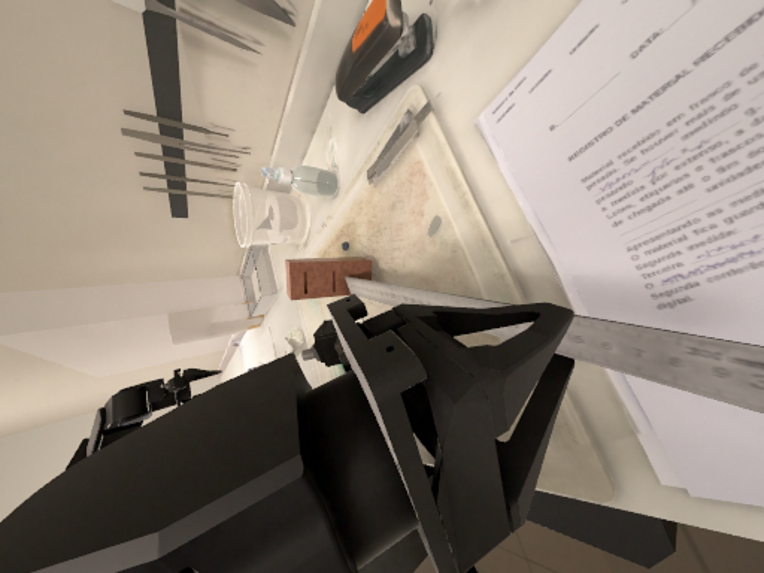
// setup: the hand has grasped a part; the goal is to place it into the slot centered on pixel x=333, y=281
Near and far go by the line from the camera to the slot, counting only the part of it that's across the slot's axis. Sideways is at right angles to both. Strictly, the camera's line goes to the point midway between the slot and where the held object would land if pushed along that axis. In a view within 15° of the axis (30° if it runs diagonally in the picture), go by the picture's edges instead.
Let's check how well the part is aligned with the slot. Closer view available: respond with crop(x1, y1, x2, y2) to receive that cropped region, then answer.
crop(260, 220, 410, 370)
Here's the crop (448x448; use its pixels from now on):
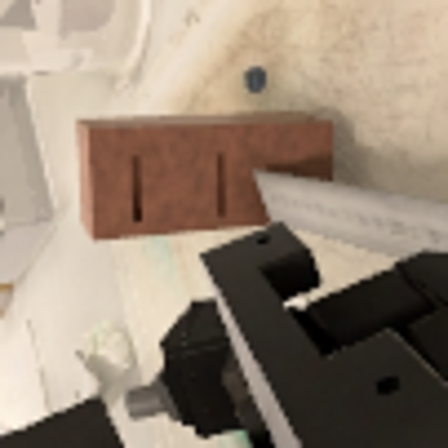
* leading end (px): [262, 195]
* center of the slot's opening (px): [220, 184]
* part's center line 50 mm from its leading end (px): [320, 208]
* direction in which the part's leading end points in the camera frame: [-0.55, -0.11, 0.83]
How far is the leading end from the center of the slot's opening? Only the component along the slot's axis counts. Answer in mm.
Hard to tell at this size: probably 0 to 18 mm. A closer look would help.
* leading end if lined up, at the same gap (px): [223, 185]
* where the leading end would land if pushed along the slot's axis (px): [260, 194]
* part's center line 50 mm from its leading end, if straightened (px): [307, 220]
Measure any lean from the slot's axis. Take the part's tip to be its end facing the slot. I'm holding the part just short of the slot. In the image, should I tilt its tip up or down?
Up
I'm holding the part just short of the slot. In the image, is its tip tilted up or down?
Down
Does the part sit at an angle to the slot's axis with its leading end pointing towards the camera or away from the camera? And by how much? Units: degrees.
towards, 3 deg
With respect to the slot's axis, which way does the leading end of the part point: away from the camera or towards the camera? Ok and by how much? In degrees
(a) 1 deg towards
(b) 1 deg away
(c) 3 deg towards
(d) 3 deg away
c
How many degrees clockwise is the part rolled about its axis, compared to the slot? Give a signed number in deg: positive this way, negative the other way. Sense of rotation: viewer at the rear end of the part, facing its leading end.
-19
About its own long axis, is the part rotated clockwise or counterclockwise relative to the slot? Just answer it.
counterclockwise
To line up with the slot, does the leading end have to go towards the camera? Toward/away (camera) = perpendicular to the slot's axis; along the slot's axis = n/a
yes
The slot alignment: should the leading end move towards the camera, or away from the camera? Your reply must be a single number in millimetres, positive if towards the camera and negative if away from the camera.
18.0
